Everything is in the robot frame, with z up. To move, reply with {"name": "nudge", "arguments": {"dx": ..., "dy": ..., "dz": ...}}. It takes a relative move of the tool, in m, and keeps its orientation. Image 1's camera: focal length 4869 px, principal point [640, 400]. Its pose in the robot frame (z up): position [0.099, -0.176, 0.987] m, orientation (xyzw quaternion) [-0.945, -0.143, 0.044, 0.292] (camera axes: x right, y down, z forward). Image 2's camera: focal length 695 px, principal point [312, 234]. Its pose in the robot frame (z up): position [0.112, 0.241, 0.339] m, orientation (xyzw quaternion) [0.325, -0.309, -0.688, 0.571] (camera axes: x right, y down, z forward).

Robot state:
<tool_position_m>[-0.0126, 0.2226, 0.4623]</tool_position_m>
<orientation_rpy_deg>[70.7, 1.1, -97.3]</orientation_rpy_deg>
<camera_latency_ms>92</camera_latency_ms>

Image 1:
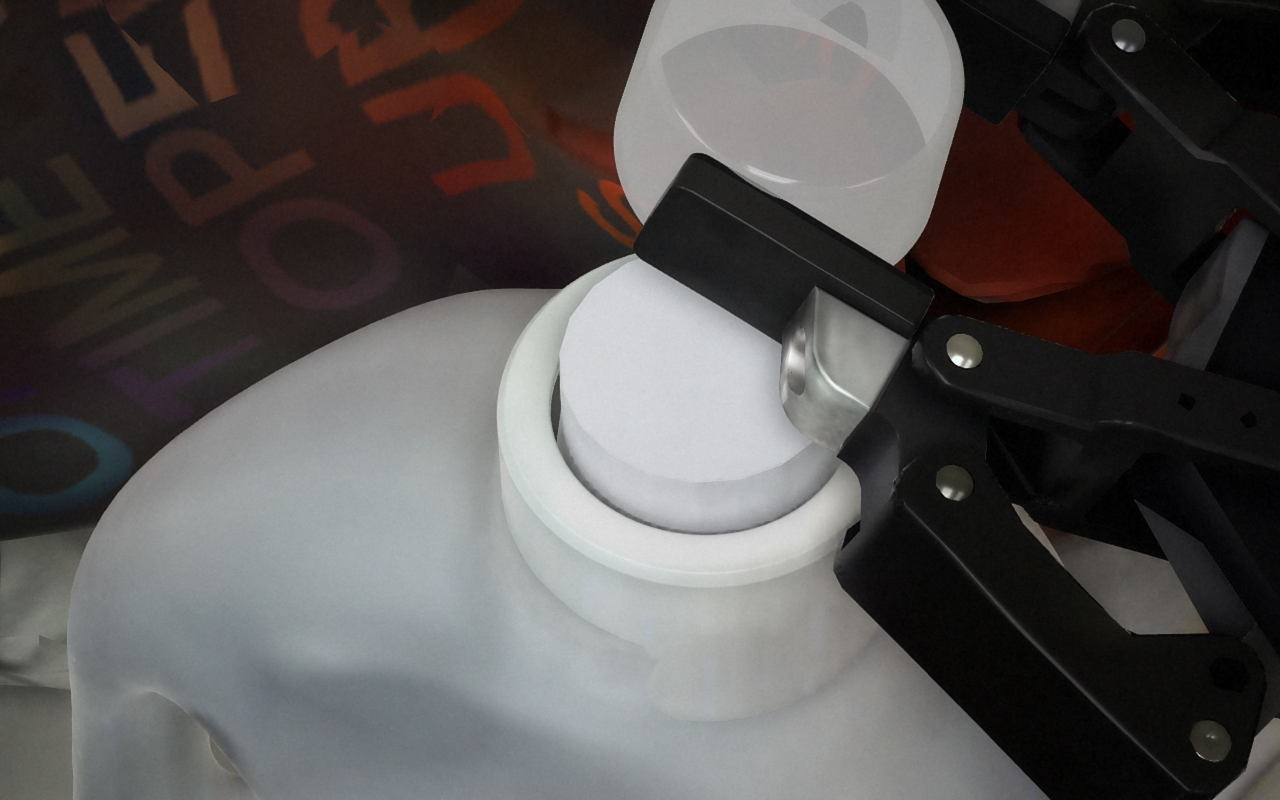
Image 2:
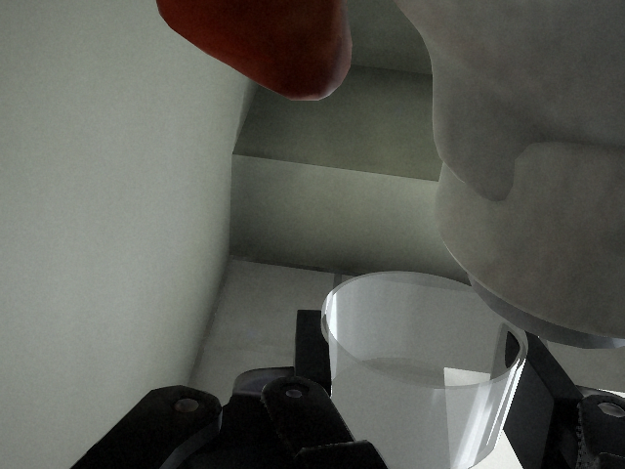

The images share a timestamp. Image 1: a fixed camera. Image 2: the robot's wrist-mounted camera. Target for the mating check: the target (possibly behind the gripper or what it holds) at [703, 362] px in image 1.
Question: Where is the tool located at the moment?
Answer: [-0.0126, 0.2226, 0.4623]
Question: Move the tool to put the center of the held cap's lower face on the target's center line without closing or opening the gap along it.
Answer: {"name": "nudge", "arguments": {"dx": -0.0025, "dy": -0.0258, "dz": 0.0000}}
